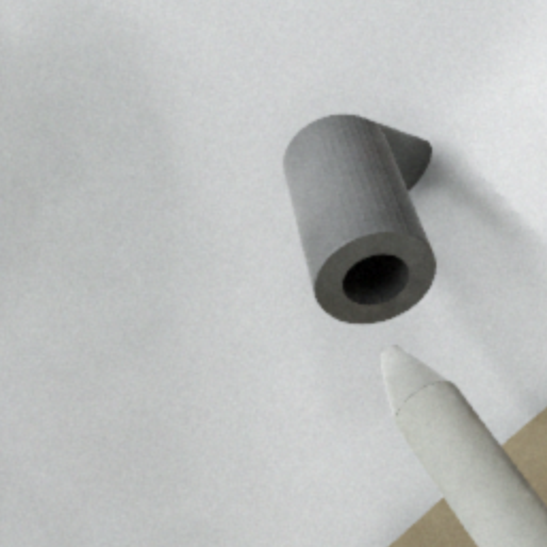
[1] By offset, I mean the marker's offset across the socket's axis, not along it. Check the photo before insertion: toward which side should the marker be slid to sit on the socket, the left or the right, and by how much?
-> The right, 1.7 mm
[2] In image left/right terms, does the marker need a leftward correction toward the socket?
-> No
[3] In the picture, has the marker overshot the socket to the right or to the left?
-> It has overshot to the left.
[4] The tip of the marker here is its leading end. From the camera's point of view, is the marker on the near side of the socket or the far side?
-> The near side.
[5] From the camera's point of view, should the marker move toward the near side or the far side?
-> Toward the far side.
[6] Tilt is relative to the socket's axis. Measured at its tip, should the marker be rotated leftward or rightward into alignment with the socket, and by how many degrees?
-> Rightward, 12.8°
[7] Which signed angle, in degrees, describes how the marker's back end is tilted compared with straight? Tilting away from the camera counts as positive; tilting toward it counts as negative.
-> +6.2°
